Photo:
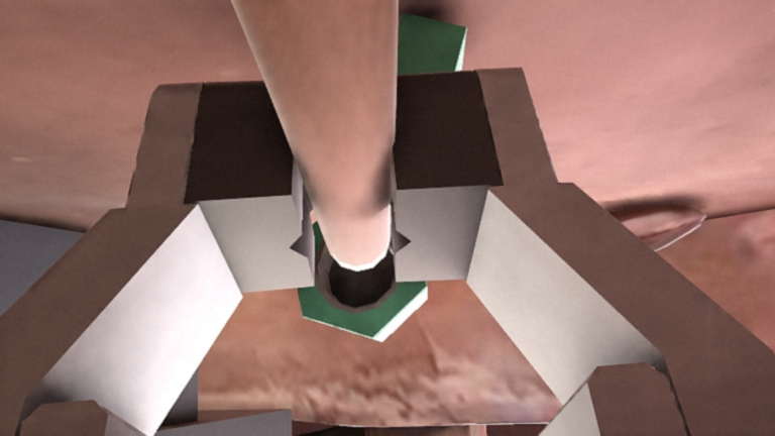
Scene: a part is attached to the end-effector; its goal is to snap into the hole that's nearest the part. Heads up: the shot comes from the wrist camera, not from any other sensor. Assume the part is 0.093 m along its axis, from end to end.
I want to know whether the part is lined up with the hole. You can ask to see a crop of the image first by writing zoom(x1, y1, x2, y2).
zoom(200, 140, 470, 410)
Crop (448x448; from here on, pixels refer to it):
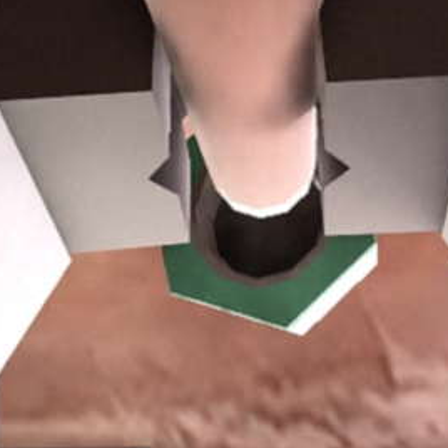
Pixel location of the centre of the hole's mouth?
(260, 208)
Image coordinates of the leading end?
(263, 163)
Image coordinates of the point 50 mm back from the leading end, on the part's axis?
(237, 69)
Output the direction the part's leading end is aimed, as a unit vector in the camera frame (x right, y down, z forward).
[-0.02, 0.15, 0.99]
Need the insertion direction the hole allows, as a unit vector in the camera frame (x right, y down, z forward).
[0.07, 0.23, 0.97]
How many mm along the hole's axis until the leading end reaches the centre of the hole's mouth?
Unclear from nearly end-on: probably 7 to 21 mm. A look from the side would settle it.
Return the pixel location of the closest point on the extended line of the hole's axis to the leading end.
(240, 183)
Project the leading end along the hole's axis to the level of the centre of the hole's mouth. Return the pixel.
(279, 191)
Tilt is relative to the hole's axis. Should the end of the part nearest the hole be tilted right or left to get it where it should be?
right
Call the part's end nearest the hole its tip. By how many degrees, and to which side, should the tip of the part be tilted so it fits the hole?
4.8° to the right
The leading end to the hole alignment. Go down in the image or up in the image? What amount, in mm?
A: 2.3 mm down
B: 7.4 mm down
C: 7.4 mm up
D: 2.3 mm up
A
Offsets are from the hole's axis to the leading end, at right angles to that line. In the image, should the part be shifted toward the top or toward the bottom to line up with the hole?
Toward the bottom
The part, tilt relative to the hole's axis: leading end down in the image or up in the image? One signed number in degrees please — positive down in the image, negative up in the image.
-5.0
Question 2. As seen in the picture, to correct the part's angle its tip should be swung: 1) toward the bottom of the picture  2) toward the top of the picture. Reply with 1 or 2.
1
